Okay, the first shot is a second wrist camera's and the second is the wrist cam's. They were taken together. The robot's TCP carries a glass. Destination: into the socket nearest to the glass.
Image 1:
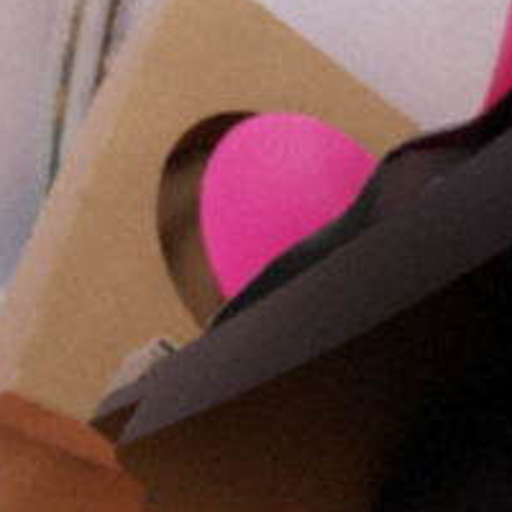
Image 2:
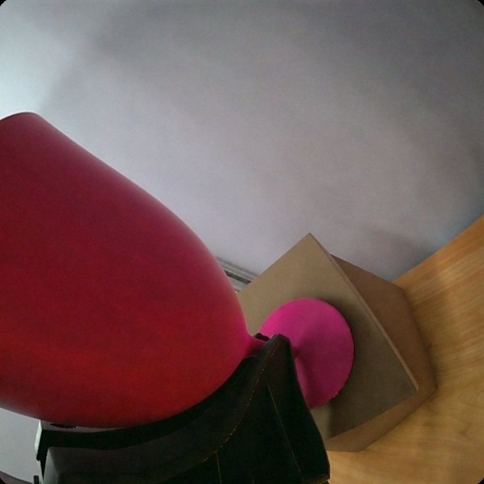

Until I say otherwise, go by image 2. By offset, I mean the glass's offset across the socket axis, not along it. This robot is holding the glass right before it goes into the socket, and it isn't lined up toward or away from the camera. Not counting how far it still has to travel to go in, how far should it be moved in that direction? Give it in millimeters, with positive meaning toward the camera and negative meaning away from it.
-5 mm
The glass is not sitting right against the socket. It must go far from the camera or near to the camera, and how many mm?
Far from the camera, by 5 mm.
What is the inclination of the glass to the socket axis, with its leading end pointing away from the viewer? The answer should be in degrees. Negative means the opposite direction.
-1
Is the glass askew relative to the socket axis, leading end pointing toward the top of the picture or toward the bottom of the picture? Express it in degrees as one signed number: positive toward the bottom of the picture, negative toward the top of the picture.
-1
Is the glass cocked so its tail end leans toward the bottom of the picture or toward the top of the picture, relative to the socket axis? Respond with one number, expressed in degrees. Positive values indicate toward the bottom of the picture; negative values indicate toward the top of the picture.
+1
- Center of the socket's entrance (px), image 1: (290, 242)
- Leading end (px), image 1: (327, 243)
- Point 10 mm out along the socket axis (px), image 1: (315, 228)
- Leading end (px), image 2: (298, 354)
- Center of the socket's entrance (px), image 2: (298, 354)
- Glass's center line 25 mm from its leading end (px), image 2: (276, 351)
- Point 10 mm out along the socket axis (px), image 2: (291, 353)
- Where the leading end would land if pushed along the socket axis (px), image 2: (305, 355)
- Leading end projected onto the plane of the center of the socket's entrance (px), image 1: (301, 257)
